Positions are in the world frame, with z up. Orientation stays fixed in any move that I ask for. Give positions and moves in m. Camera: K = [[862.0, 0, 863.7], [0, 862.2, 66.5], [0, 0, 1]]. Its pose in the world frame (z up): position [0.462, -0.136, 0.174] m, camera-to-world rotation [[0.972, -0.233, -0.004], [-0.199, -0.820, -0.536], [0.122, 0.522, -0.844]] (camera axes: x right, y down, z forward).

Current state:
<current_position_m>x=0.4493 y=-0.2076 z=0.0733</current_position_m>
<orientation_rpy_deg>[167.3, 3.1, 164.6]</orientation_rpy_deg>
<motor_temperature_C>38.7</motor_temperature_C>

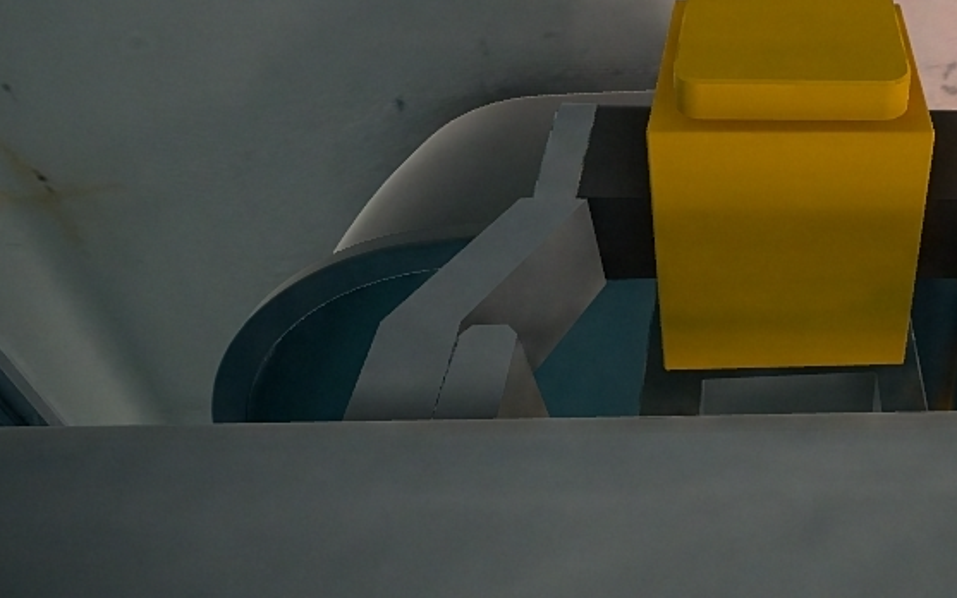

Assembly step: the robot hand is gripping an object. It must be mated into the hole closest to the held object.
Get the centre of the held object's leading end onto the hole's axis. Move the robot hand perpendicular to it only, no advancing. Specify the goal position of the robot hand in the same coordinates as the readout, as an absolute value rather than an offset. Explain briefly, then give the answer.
Now at x=0.4493 y=-0.2076 z=0.0733
Move by x=0.0017 y=-0.0005 z=0.0005
x: 0.4493 + 0.0017 = 0.4510
y: -0.2076 - 0.0005 = -0.2081
z: 0.0733 + 0.0005 = 0.0738
So: x=0.4510 y=-0.2081 z=0.0738
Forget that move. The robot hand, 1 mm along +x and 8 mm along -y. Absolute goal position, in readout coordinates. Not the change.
x=0.4503 y=-0.2156 z=0.0733
